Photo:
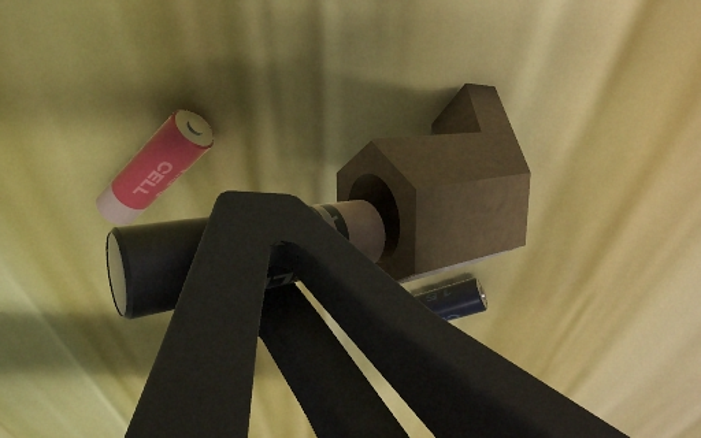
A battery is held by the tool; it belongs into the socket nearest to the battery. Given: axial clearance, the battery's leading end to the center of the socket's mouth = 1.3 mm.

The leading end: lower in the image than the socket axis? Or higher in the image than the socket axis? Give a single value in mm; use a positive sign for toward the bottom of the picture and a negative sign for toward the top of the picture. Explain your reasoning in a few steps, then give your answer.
Leading end at (368, 231), socket at (371, 218)
Gap along the axis ≈ 1.3 mm
Pushed straight in, it lands at (373, 230)
Its miss has a component of 12.6 px toward the bottom of the picture
Scale that way ≈ 4.53 px/mm
Offset = 12.6 / 4.53 = 2.8 mm
Final answer: 2.8
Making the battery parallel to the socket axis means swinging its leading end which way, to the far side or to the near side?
Near side
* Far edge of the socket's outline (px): (348, 223)
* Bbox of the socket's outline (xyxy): [347, 173, 399, 262]
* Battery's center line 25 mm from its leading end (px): (266, 248)
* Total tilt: 6 degrees
